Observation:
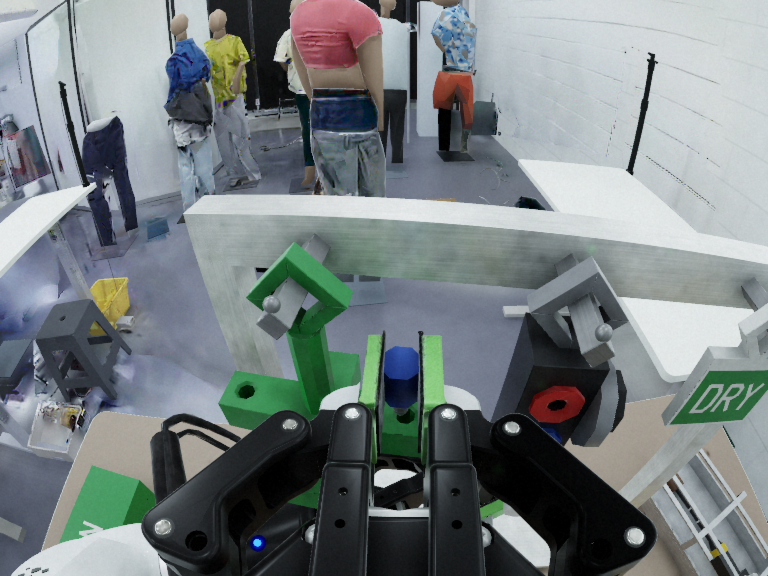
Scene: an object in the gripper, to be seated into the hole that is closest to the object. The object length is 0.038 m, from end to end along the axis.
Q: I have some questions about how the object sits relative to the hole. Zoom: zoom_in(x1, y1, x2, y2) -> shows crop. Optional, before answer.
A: zoom_in(320, 350, 440, 470)
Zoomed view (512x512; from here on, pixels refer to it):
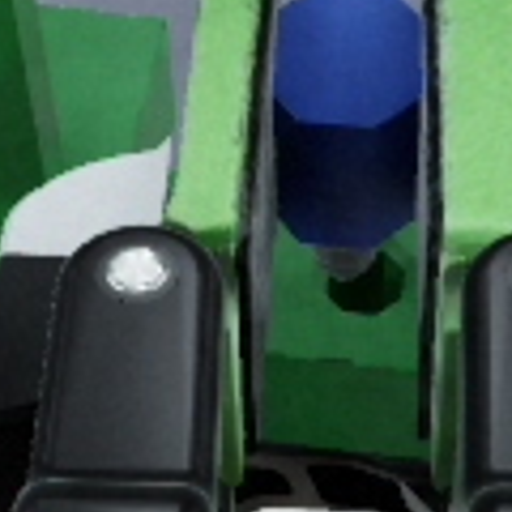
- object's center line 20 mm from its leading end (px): (345, 163)
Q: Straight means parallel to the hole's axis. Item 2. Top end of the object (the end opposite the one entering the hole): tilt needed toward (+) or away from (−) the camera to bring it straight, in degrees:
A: -5°
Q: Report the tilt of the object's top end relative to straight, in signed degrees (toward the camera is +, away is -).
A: +5°
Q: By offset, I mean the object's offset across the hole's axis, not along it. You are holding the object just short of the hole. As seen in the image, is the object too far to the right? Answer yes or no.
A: No
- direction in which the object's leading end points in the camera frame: [0.03, 0.74, 0.67]
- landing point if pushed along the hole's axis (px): (342, 322)
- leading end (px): (344, 266)
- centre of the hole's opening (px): (364, 273)
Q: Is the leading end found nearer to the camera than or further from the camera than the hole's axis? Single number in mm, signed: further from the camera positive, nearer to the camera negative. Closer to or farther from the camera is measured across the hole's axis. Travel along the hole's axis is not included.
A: -6.7
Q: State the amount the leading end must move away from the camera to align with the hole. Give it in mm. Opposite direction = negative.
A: 6.7
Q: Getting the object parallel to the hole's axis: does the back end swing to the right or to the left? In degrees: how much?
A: 0°
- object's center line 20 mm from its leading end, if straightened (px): (346, 150)
